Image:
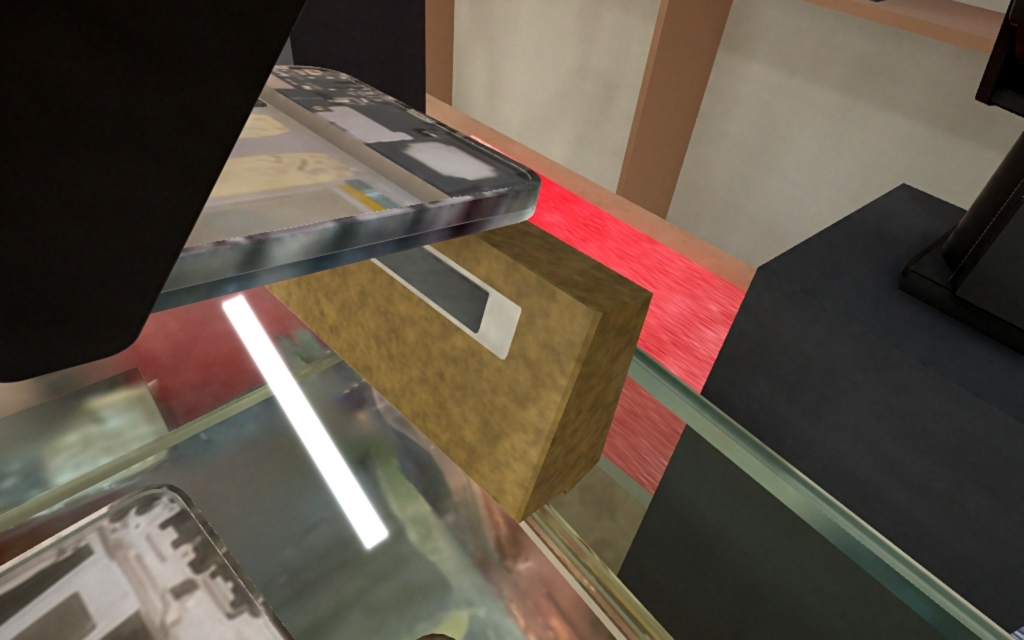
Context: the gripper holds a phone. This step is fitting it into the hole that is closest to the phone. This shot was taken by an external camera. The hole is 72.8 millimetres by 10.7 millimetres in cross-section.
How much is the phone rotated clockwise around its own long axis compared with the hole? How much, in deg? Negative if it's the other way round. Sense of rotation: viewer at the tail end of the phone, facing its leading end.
0

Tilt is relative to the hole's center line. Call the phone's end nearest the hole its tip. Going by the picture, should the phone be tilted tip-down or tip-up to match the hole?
tip-down

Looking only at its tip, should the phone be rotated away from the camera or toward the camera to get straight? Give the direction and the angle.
Away from the camera, 3°

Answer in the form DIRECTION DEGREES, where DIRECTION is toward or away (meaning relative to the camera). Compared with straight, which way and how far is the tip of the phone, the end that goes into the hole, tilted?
toward 3

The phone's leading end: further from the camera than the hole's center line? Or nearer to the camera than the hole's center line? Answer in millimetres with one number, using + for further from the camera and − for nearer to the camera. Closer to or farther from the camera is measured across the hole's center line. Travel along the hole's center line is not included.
-27
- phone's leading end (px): (429, 131)
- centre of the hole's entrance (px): (379, 239)
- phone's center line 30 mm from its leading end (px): (286, 143)
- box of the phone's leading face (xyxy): [341, 70, 546, 208]
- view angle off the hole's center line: 54°
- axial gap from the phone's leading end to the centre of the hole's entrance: 5 mm
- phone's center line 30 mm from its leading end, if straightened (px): (288, 128)
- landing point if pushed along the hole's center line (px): (448, 131)
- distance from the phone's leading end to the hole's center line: 35 mm
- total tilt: 5°
